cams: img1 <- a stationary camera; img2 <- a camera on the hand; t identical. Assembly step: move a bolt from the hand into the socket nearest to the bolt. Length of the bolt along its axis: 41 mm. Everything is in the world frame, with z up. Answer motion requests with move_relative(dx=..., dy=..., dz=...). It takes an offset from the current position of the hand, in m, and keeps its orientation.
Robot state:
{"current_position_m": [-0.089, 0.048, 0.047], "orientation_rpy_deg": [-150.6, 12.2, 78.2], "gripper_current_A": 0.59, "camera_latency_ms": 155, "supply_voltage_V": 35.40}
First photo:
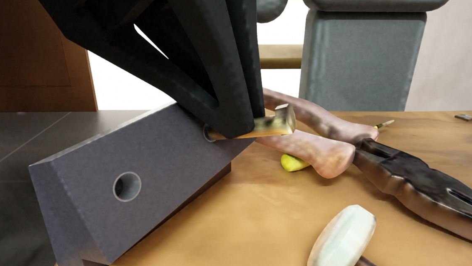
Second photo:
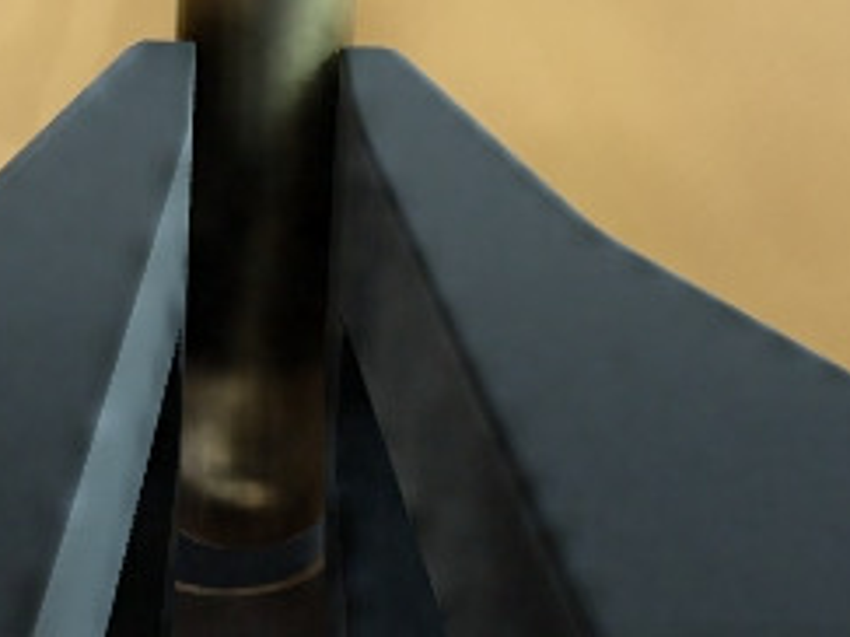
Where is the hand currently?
[-0.089, 0.048, 0.047]
